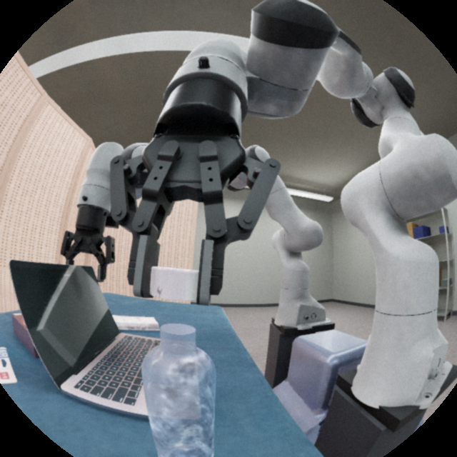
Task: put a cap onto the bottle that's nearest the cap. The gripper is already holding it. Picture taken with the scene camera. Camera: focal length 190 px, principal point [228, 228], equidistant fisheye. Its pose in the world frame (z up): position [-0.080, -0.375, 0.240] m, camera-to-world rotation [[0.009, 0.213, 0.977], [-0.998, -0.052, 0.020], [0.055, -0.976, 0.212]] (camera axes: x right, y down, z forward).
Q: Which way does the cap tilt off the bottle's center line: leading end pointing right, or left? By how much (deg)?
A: 0°

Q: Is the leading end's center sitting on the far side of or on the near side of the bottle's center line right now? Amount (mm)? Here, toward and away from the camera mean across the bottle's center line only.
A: Hard to tell from this view: somewhere between 22.0 mm to the near side and 12.0 mm to the near side. I'd look again from closer, or from another side.

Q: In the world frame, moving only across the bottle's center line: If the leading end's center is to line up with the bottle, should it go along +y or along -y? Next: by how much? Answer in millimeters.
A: 1.3 mm +y

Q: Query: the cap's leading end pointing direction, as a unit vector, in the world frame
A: [0.01, 0.01, -1.00]

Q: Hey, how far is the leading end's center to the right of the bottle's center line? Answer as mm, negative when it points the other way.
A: -2.8

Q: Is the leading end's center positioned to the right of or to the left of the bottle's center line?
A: left

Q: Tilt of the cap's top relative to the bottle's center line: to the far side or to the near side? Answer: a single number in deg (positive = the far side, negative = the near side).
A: -1

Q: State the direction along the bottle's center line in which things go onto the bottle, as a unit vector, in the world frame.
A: [0.00, 0.00, -1.00]

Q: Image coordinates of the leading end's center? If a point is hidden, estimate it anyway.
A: [175, 295]

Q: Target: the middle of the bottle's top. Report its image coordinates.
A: [178, 328]

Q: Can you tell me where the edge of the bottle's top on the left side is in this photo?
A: [160, 327]

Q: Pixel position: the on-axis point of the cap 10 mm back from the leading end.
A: [175, 280]

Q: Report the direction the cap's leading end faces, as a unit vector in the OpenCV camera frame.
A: [-0.07, 0.98, -0.20]

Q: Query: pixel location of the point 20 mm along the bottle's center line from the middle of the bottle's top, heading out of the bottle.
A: [178, 302]

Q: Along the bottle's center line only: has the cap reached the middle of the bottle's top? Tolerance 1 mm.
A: no

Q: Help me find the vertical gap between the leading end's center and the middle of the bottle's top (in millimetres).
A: 27.3

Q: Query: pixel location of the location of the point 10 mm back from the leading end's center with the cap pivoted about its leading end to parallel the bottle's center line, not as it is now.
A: [175, 280]

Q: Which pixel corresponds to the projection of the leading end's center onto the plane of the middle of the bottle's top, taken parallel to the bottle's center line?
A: [173, 335]

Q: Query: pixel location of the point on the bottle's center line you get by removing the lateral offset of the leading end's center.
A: [179, 292]

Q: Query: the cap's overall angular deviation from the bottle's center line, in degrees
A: 1
